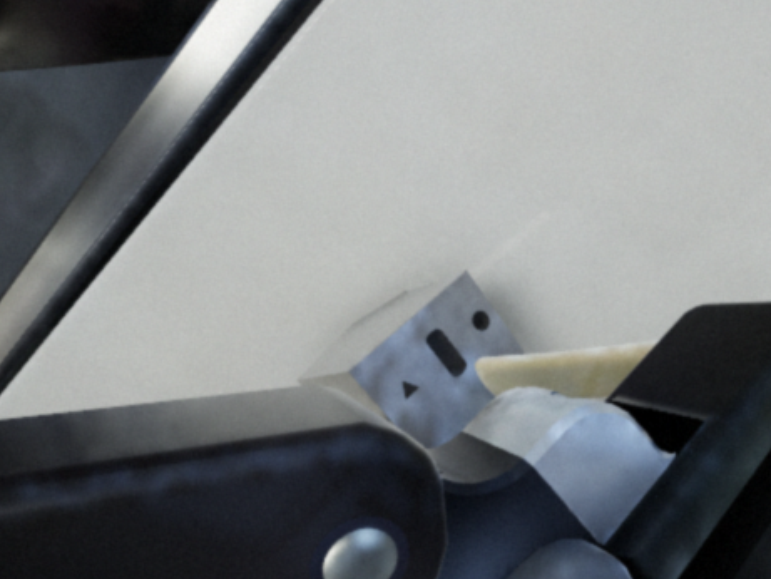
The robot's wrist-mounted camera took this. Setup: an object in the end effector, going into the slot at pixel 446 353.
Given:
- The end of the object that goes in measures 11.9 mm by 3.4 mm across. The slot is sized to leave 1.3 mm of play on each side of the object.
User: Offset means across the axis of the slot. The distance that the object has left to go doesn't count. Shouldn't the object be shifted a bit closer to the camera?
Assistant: No
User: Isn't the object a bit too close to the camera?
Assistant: Yes
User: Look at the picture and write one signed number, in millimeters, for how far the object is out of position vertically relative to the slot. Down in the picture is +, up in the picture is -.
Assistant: +8 mm
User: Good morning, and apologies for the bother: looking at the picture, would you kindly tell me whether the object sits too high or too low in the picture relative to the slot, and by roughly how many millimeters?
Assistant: Too low, by 8 mm
